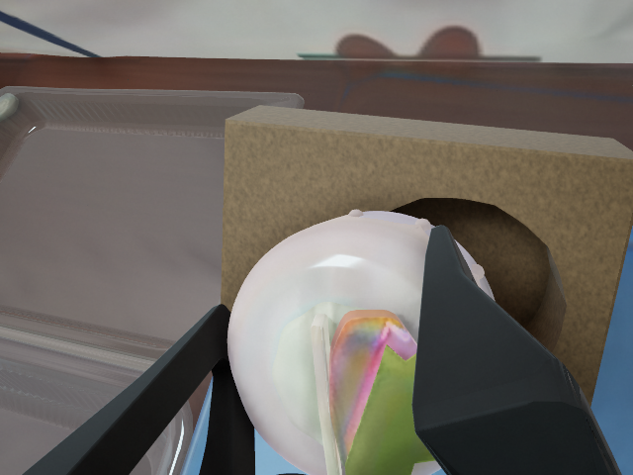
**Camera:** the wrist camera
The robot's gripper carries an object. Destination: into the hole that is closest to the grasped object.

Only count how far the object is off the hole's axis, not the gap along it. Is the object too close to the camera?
No.
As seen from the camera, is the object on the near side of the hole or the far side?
far
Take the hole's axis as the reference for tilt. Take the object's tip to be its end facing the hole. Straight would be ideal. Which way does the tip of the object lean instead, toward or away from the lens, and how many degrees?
Away from the lens, 7°
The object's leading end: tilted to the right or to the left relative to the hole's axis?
right
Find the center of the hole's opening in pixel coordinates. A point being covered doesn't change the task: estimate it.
(444,308)
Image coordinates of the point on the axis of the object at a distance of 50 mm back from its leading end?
(325,391)
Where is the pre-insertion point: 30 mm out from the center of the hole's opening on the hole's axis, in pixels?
(444,354)
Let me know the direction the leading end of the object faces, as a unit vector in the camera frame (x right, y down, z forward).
[0.32, -0.16, 0.93]
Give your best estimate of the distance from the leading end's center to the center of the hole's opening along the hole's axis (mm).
14.0 mm
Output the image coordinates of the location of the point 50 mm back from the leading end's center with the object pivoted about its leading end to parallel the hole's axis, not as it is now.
(357,424)
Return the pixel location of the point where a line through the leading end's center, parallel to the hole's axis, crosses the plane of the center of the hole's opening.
(384,306)
